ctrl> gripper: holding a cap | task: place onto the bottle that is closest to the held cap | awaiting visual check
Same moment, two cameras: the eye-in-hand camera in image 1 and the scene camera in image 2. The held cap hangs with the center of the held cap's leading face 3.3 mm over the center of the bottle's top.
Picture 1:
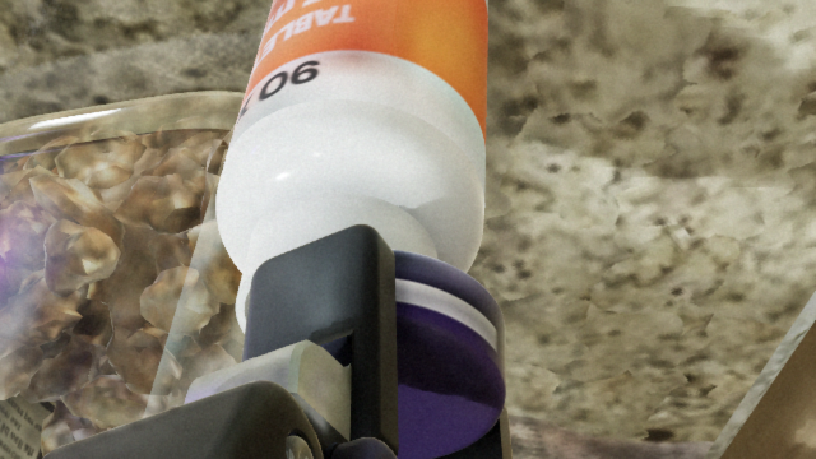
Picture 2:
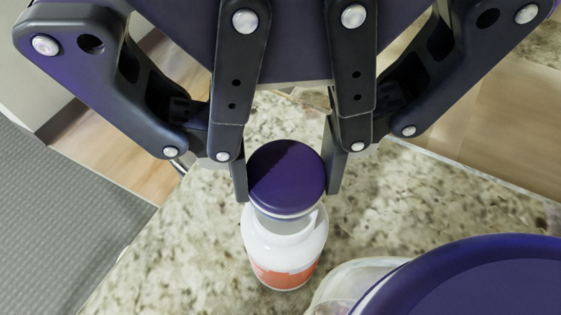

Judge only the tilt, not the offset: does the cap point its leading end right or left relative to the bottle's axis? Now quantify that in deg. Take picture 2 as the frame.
left, 1.4 deg
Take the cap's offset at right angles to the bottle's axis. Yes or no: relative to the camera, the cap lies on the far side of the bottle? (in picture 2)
Yes
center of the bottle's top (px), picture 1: (334, 320)
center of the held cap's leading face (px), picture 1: (385, 326)
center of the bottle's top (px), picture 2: (284, 205)
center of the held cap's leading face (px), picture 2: (284, 185)
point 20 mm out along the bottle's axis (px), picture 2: (285, 188)
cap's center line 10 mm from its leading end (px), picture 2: (285, 176)
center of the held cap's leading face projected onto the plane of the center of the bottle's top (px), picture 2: (284, 188)
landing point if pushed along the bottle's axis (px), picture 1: (386, 310)
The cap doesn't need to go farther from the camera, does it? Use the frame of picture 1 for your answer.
Yes, it does.
